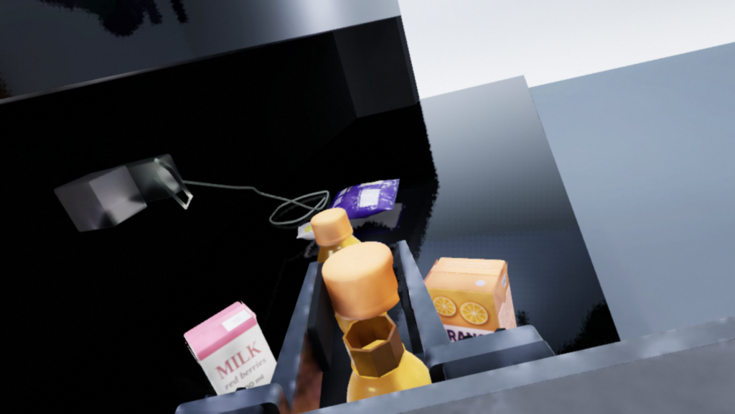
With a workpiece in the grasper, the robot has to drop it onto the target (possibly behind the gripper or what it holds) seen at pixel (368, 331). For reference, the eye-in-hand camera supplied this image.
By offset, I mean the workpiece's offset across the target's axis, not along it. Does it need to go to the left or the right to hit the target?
left
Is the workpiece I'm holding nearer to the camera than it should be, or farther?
It's nearer than it should be.
